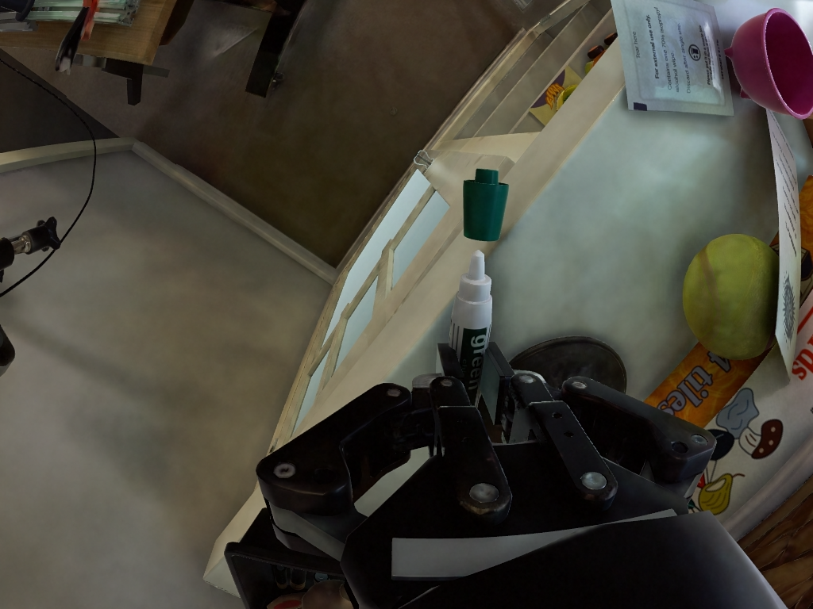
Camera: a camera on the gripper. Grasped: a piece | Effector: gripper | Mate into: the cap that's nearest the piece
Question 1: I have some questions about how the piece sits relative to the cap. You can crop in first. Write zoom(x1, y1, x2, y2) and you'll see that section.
zoom(420, 200, 540, 320)
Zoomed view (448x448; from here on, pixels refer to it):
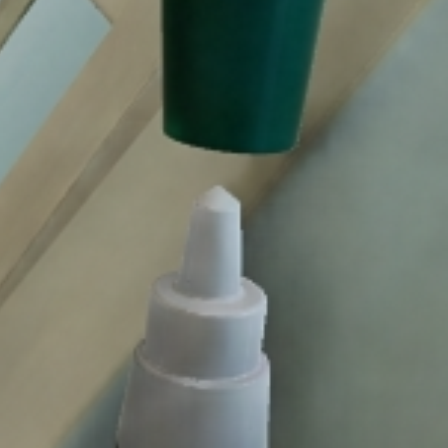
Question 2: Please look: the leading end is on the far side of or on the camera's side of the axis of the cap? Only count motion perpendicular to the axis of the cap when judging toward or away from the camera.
camera's side
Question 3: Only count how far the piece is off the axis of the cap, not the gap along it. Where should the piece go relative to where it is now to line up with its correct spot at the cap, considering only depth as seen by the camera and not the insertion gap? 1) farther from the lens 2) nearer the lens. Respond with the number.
1
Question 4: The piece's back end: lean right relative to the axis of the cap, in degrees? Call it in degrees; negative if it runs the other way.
1
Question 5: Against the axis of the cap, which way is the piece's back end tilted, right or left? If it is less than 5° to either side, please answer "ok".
ok
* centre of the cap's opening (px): [229, 138]
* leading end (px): [218, 184]
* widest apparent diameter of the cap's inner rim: 117 px
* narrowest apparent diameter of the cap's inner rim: 25 px
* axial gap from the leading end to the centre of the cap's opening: 2.9 mm
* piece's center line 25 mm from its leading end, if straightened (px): [194, 402]
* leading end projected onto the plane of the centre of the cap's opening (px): [221, 157]
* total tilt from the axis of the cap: 4°
